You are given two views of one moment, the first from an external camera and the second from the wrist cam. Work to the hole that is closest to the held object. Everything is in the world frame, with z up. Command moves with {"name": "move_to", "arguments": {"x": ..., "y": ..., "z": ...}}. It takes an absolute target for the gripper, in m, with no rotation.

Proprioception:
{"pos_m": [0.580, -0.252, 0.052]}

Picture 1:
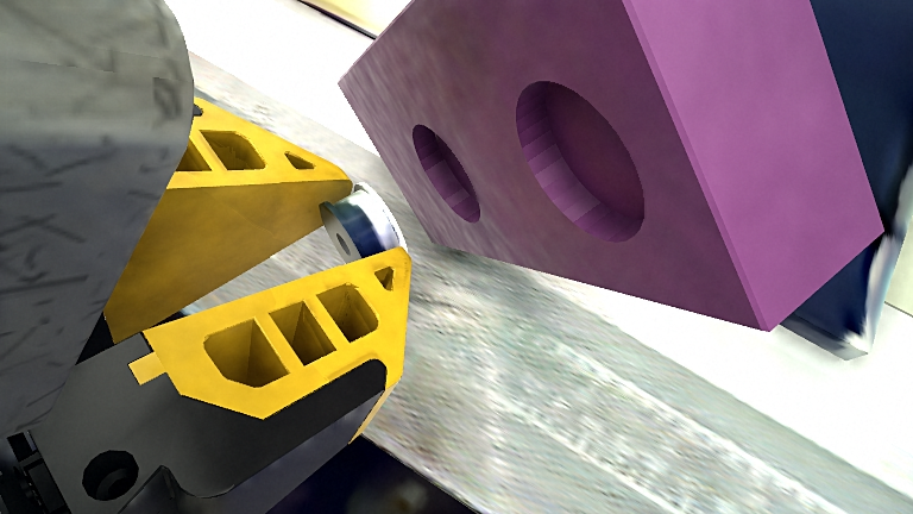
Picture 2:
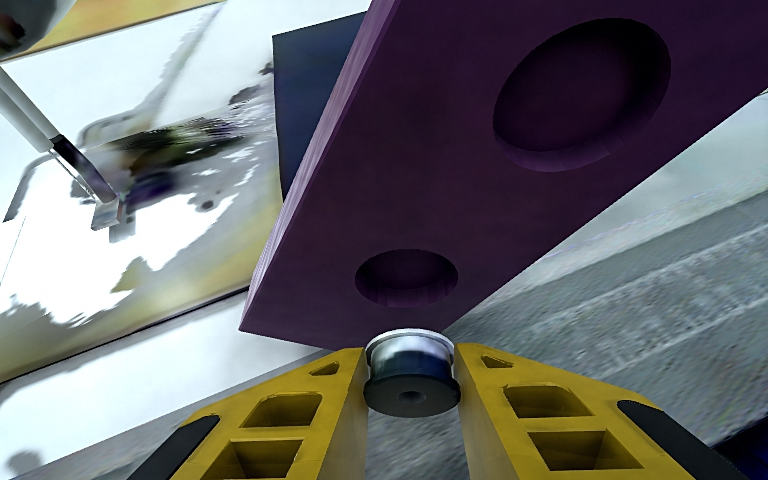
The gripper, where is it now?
[0.580, -0.252, 0.052]
